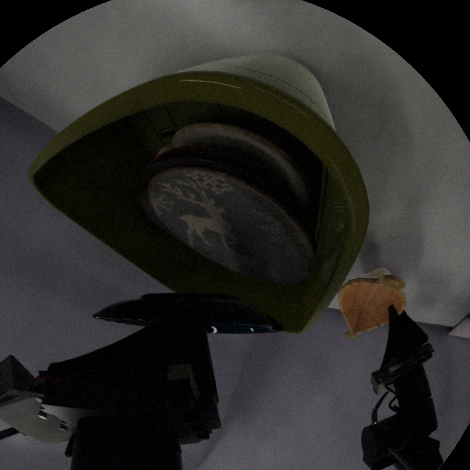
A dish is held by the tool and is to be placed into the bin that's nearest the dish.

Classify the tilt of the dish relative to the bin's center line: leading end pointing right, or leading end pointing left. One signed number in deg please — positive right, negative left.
-20.0
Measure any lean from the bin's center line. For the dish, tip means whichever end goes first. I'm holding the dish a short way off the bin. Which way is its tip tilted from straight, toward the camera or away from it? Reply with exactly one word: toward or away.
away
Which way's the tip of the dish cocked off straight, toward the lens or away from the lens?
Away
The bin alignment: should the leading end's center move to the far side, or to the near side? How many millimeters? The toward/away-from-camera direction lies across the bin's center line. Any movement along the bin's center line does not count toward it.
Hard to tell from this view: probably between 23.0 mm to the near side and 1.0 mm to the near side. A closer look or another angle would help.
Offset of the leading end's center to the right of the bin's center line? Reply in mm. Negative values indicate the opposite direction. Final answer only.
20.6
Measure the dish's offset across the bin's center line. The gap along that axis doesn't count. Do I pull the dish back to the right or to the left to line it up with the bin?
left
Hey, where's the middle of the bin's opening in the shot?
(195, 278)
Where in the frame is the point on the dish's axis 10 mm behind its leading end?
(203, 311)
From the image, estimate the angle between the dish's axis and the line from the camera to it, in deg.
79.0
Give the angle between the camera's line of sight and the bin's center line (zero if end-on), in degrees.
77.5
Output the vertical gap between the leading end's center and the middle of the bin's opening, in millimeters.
20.9
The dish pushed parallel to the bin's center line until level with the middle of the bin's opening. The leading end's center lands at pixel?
(210, 286)
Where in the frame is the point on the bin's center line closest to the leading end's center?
(187, 294)
